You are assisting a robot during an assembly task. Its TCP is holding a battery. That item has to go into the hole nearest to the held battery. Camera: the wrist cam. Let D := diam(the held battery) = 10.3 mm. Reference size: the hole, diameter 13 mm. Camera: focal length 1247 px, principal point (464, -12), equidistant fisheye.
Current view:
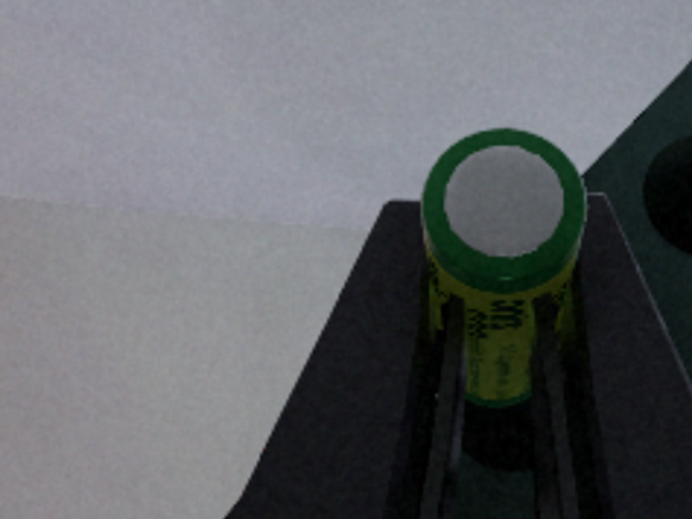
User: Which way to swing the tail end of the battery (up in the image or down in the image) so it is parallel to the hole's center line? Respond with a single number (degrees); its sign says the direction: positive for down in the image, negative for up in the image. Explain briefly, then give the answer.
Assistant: Leading end at (495, 357)
30 mm back along its center line: (500, 264)
If it were straight, that would be at (530, 274)
The difference has a component of 9.9 px up in the image
At about 13.42 px/mm, that's 9.9 / 13.42 = 0.7 mm
Its tail end leans asin(0.7 / 30) = 1° that way, so its leading end points down in the image
=> 1

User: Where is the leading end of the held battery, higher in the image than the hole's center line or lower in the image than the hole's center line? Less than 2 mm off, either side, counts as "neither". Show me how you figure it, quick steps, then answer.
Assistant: Leading end at (495, 357), hole at (513, 403)
Gap along the axis ≈ 0.2 mm
Pushed straight in, it lands at (495, 357)
Its miss has a component of 45.7 px up in the image
Scale that way ≈ 10.35 px/mm
Offset = 45.7 / 10.35 = 4.4 mm
=> Higher
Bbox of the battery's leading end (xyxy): [441, 305, 550, 409]
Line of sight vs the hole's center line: 11 degrees
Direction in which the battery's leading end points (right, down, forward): [0.01, 0.50, 0.87]
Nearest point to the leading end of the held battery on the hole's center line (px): (513, 403)
